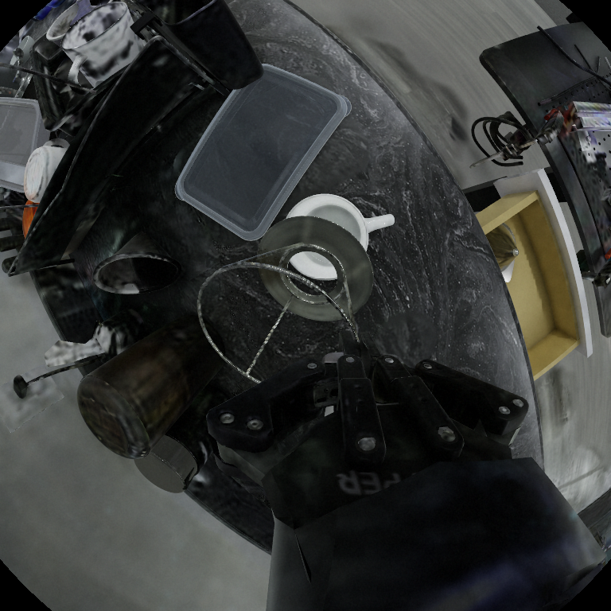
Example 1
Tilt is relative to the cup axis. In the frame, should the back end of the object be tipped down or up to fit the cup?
up
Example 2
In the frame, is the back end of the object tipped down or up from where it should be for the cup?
down
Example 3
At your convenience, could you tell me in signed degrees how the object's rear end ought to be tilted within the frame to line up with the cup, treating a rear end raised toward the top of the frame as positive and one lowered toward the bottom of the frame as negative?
+22°
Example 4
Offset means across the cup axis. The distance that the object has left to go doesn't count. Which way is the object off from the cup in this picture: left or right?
left
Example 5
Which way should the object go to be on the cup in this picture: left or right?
right
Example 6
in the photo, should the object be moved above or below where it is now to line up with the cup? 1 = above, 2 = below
1
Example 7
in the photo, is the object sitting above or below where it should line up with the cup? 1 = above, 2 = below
2
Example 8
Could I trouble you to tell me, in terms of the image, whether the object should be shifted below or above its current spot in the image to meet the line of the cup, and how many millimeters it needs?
Above, 28.9 mm
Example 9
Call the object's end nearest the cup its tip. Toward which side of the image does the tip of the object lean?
Right
